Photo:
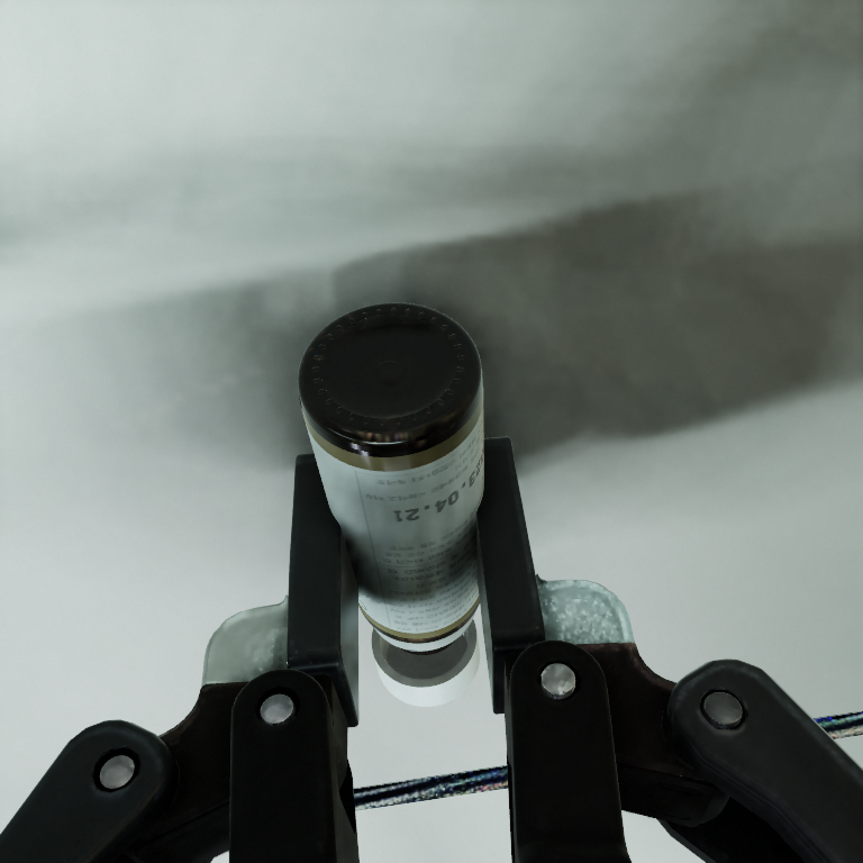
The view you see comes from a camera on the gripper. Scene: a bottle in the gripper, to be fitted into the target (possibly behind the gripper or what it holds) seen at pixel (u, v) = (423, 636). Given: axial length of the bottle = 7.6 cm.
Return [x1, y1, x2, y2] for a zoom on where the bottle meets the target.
[270, 460, 620, 810]
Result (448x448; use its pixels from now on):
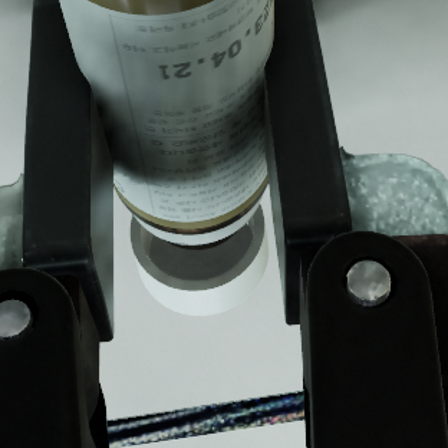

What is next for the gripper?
Swing the bottle's rear end 4.6° away from the viewer, pivoting on its leading end. Shift the bottle 0.0009 m to the left and 0.0015 m toward the viewer. Then guide it straight in.
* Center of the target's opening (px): (197, 226)
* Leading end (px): (197, 200)
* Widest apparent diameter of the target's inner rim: 114 px
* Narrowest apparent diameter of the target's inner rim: 102 px
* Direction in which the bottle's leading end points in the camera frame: [0.05, 0.59, 0.80]
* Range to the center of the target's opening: 17.7 cm
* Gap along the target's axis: 0.0055 m
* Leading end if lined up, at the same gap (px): (193, 209)
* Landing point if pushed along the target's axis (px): (201, 217)
